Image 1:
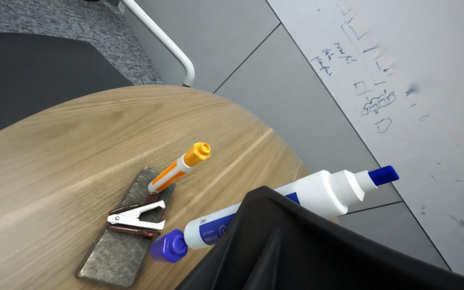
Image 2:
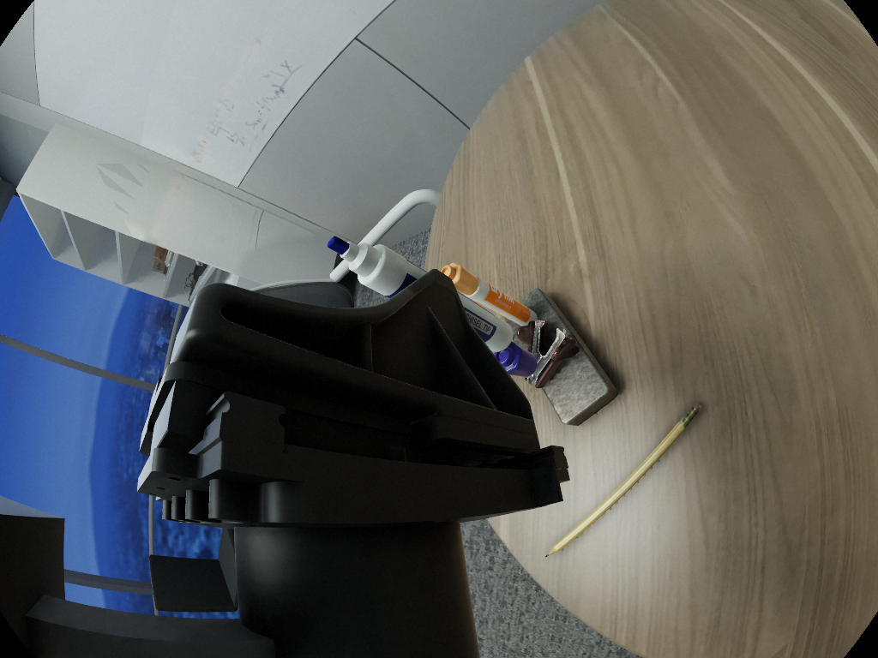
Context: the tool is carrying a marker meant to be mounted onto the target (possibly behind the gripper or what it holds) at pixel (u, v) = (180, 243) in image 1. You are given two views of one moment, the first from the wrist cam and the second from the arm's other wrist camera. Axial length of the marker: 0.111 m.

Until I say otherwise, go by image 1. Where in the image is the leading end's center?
(195,234)
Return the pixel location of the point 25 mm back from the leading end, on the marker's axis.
(220,226)
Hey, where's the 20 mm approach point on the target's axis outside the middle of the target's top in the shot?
(198,239)
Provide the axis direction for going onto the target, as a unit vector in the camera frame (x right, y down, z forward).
[-0.66, 0.46, 0.59]
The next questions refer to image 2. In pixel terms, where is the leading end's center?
(499,337)
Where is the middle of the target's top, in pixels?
(501,354)
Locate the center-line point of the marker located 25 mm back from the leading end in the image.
(473,321)
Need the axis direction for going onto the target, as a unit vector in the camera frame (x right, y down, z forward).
[0.69, 0.27, 0.68]
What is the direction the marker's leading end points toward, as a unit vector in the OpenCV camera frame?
[0.66, 0.33, 0.67]
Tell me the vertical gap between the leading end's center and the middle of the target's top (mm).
3.6
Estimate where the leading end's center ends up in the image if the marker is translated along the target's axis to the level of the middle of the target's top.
(503,338)
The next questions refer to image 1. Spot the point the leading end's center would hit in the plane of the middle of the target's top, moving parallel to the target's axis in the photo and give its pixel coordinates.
(192,235)
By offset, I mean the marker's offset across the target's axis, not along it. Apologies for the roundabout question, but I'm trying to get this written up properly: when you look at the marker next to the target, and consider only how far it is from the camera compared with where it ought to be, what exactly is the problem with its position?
It's too far from the camera
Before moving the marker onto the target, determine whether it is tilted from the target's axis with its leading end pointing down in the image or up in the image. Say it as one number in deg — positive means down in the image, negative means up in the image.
0
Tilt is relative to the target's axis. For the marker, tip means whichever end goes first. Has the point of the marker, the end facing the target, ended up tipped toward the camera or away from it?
Toward the camera
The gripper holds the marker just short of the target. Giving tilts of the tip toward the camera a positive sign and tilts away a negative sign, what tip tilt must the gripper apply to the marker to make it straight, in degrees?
-4°
